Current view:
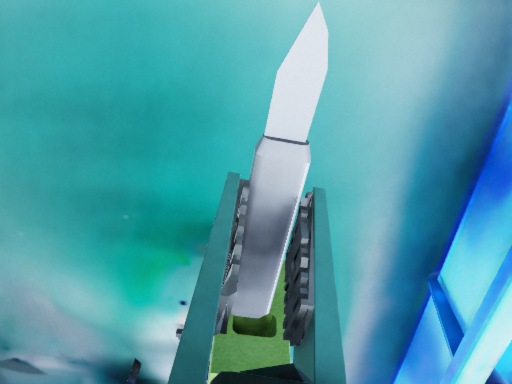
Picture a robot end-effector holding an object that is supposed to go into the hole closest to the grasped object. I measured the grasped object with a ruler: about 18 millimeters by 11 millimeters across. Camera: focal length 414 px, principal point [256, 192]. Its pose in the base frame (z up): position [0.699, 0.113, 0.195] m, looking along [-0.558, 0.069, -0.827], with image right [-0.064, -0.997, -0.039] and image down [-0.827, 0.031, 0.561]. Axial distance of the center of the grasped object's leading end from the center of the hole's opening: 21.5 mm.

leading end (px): [246, 309]
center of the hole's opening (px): [254, 323]
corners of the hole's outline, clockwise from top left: [233, 309], [276, 314], [276, 338], [231, 333]
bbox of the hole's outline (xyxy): [231, 309, 276, 338]
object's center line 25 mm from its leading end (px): [257, 262]
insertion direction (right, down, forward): [-0.15, 0.81, 0.56]
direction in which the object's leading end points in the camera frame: [-0.18, 0.85, 0.50]
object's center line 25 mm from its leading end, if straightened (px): [255, 265]
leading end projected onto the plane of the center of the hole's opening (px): [239, 341]
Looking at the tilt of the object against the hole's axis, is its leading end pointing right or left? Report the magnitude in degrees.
1 degree left
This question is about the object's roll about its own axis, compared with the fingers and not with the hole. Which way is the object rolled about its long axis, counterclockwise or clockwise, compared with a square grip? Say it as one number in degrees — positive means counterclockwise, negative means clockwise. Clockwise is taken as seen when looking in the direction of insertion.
2
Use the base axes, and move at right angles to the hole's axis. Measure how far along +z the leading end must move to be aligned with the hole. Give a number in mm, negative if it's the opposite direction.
-10.6
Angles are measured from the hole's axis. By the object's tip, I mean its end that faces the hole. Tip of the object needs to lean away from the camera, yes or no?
Yes
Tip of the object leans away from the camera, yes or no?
No
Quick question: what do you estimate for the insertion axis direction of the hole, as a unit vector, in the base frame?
[-0.98, 0.21, 0.00]
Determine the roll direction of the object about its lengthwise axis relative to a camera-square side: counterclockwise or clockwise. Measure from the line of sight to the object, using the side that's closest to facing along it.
counterclockwise
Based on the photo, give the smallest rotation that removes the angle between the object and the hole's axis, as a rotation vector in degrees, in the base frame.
[-1, -4, 1]
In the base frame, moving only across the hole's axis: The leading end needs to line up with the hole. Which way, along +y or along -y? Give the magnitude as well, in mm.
6.2 mm -y
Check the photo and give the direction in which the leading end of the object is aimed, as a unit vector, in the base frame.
[-0.97, 0.24, 0.06]
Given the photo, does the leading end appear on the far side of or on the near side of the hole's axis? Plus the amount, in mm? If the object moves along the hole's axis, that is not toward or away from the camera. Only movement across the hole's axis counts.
11.3 mm to the near side
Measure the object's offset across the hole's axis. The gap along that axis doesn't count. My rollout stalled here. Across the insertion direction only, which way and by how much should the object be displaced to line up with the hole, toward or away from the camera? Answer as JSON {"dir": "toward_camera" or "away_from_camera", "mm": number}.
{"dir": "away_from_camera", "mm": 11.3}
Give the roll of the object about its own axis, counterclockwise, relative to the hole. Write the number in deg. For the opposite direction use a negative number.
0
